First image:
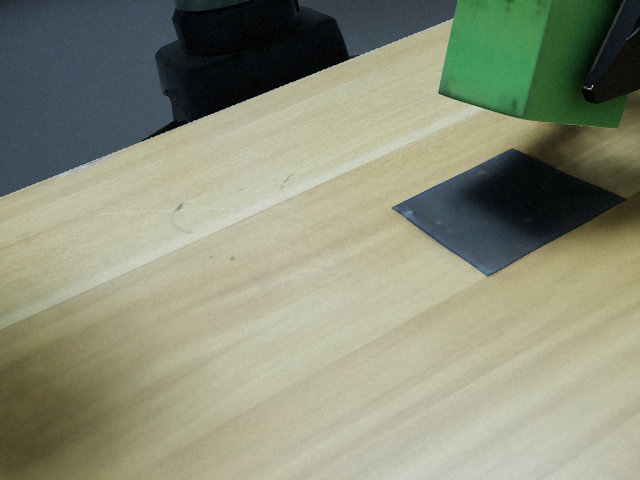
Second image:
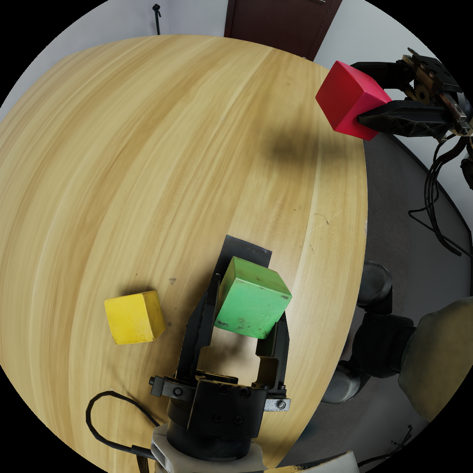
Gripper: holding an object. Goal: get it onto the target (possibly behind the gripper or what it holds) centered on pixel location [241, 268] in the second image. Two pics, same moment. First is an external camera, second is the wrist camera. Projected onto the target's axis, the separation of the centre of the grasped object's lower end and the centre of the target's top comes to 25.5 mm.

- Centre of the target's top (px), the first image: (502, 204)
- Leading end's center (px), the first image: (524, 112)
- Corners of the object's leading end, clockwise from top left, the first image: (435, 94), (527, 105), (619, 130), (521, 120)
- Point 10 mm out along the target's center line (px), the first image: (501, 177)
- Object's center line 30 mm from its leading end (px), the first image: (550, 11)
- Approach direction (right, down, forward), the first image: [0.18, 0.81, 0.56]
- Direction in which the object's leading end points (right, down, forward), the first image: [-0.16, 0.94, 0.31]
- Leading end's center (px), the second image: (246, 284)
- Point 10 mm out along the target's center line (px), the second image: (243, 268)
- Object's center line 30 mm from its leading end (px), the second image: (250, 305)
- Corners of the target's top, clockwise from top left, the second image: (226, 234), (273, 250), (257, 303), (208, 288)
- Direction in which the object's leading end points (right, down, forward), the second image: [-0.05, -0.22, 0.97]
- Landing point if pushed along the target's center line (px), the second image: (241, 284)
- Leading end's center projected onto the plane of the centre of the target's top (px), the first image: (526, 182)

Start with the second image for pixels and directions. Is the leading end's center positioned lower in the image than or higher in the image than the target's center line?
Lower

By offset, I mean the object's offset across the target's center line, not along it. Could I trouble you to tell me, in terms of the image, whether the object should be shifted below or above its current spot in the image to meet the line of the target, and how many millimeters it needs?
Above, 14.5 mm

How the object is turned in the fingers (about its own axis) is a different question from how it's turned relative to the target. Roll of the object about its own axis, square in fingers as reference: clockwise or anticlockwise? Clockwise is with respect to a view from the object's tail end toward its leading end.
Clockwise

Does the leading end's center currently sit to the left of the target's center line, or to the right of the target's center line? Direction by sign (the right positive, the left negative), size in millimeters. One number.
-0.4

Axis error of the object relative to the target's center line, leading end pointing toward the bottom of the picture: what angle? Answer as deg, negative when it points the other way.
-25

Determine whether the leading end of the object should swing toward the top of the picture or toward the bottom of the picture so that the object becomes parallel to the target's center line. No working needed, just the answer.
Down

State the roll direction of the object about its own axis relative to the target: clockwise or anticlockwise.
Clockwise

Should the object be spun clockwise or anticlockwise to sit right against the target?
anticlockwise

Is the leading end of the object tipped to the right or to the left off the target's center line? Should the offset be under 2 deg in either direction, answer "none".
Right

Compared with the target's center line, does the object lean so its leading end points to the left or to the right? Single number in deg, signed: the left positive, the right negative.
-3
